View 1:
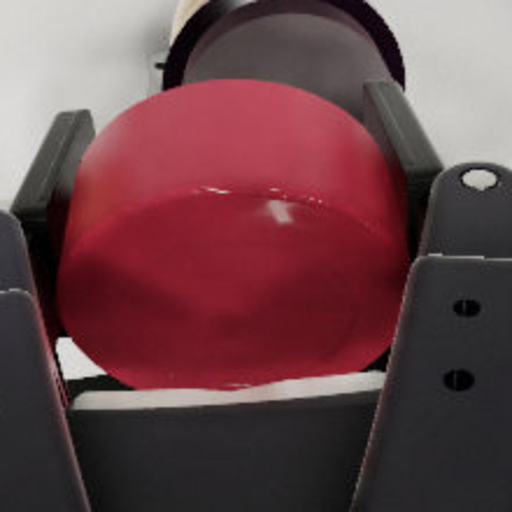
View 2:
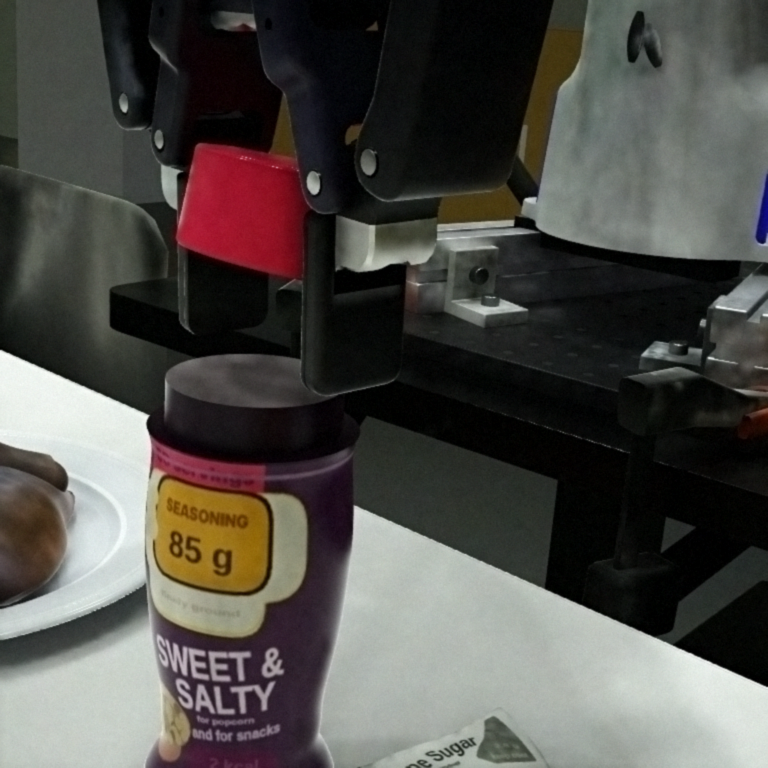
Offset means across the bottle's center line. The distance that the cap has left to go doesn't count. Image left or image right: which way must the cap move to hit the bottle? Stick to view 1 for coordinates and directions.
Image right
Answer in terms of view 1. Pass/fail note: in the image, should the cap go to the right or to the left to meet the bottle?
To the right
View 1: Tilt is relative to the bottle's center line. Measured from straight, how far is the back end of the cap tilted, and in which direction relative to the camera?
11°, away from the camera
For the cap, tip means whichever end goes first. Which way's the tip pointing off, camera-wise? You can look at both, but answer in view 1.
Toward the camera.
